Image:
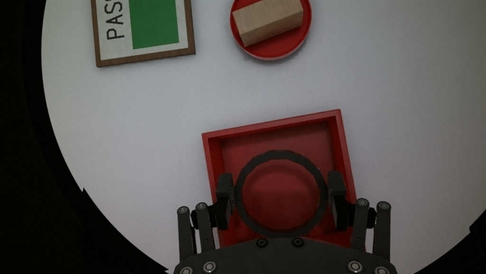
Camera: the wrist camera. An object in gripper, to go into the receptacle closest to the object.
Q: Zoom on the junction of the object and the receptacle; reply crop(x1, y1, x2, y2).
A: crop(150, 14, 410, 274)
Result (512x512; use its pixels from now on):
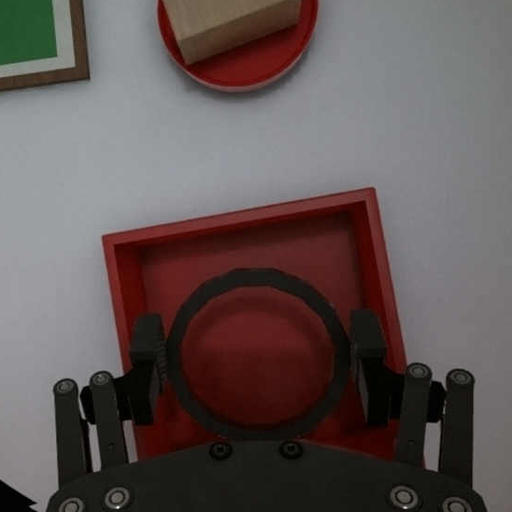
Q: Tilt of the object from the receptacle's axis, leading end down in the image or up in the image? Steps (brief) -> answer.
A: Leading end at (256, 354)
10 mm back along its center line: (256, 366)
If it were straight, that would be at (255, 359)
The difference has a component of 7.1 px down in the image
At about 3.36 px/mm, that's 7.1 / 3.36 = 2.1 mm
Its back end leans asin(2.1 / 10) = 12° that way, so its leading end points up in the image
So: up
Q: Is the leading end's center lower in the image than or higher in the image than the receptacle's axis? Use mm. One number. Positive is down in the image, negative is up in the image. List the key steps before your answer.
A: Leading end at (256, 354), receptacle at (257, 349)
Gap along the axis ≈ 7.5 mm
Pushed straight in, it lands at (256, 350)
Its miss has a component of 1.0 px down in the image
Scale that way ≈ 3.08 px/mm
Offset = 1.0 / 3.08 = 0.3 mm
So: 0.3
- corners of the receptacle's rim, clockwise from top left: (112, 243), (366, 199), (414, 463), (152, 495)
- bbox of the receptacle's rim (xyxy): [112, 199, 414, 495]
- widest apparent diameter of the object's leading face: 183 px
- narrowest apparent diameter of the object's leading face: 170 px
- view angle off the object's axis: 21°
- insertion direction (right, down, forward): [0.13, 0.02, 0.99]
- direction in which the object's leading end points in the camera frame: [0.12, -0.19, 0.97]
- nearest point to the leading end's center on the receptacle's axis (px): (257, 353)
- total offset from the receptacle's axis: 0.4 mm
